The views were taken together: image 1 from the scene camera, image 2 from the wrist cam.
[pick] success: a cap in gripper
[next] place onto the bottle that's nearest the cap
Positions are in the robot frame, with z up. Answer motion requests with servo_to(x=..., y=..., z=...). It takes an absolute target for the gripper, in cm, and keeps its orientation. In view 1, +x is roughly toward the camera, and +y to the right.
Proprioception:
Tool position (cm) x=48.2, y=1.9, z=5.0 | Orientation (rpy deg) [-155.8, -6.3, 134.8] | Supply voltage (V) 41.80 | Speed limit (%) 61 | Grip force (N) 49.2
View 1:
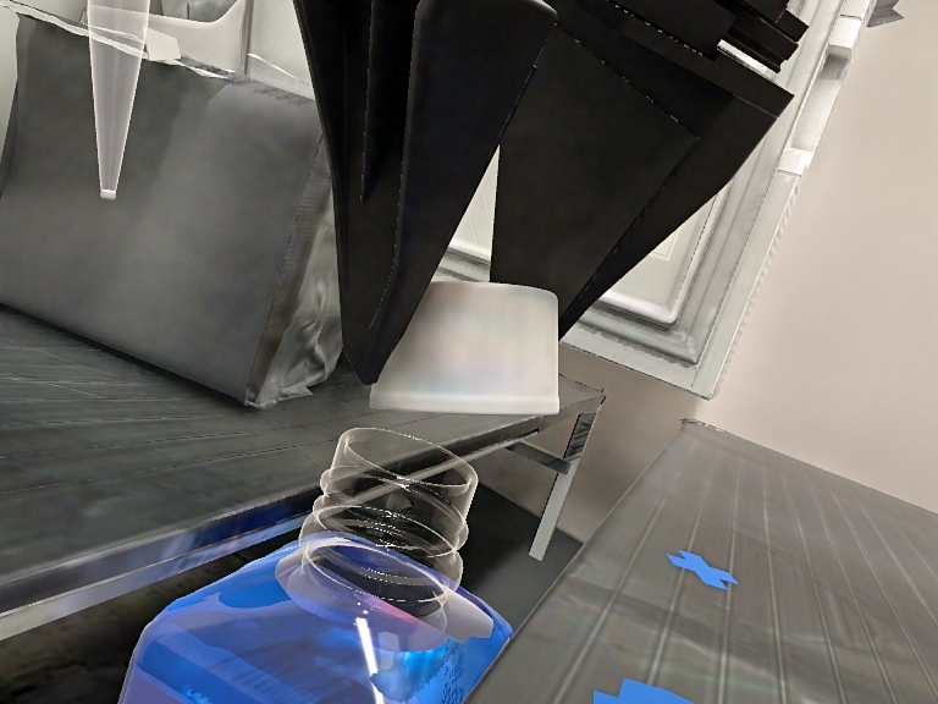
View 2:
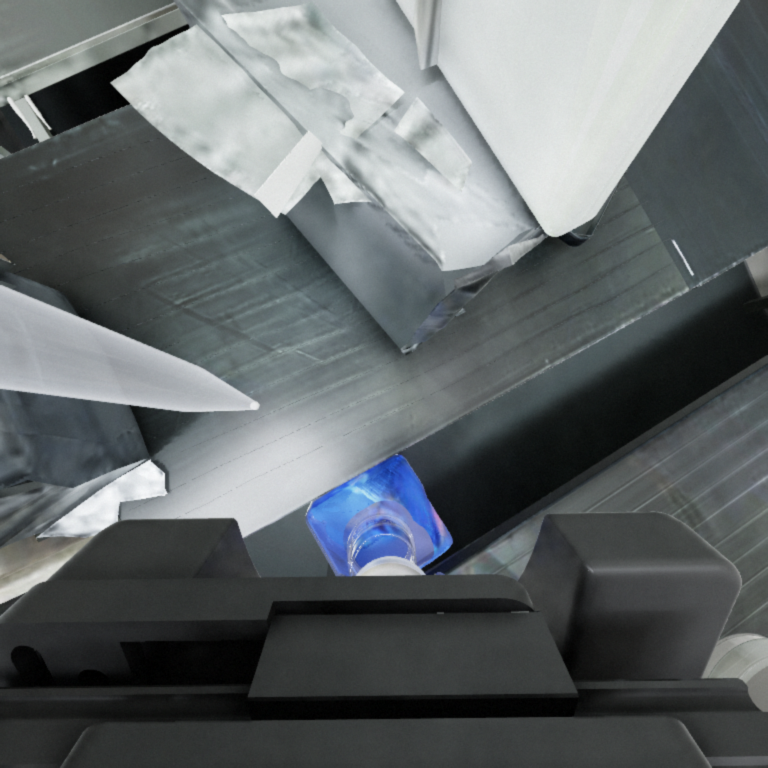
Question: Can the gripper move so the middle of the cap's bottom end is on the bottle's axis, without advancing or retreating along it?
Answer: servo_to(x=47.6, y=1.1, z=5.0)

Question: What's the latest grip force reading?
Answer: 49.2 N
